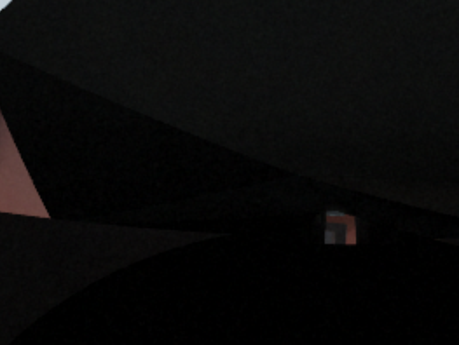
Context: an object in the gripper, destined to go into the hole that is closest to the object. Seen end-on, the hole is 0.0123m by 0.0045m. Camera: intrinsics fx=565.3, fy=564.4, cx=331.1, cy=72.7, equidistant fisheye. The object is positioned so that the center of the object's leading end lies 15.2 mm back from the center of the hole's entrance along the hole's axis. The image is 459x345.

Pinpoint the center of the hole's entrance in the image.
(311,235)

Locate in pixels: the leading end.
(326,212)

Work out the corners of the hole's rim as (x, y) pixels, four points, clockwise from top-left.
(291,227), (332,231), (331,244), (289,239)

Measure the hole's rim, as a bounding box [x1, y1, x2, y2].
[289, 227, 332, 244]

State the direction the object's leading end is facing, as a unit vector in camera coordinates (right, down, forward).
[-0.06, 0.86, 0.50]

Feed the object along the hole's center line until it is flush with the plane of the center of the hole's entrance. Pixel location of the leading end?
(321,244)

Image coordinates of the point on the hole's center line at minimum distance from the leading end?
(315,204)

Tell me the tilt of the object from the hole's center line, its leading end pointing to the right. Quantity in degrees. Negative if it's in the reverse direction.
+2

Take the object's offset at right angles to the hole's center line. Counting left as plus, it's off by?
-3 mm

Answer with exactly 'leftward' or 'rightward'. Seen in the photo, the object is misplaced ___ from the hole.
rightward

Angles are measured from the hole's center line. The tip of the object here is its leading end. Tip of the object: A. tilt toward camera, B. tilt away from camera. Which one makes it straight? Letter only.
B

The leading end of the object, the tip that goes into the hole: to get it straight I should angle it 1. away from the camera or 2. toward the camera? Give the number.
1

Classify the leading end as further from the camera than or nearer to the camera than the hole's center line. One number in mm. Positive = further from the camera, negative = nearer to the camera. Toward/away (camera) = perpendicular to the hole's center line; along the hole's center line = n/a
-2

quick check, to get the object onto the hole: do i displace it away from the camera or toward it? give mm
away from the camera, 2 mm

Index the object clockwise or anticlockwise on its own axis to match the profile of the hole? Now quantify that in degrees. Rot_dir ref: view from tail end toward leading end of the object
Clockwise, 3 degrees

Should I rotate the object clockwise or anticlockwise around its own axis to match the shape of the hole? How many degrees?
Clockwise, 3 degrees
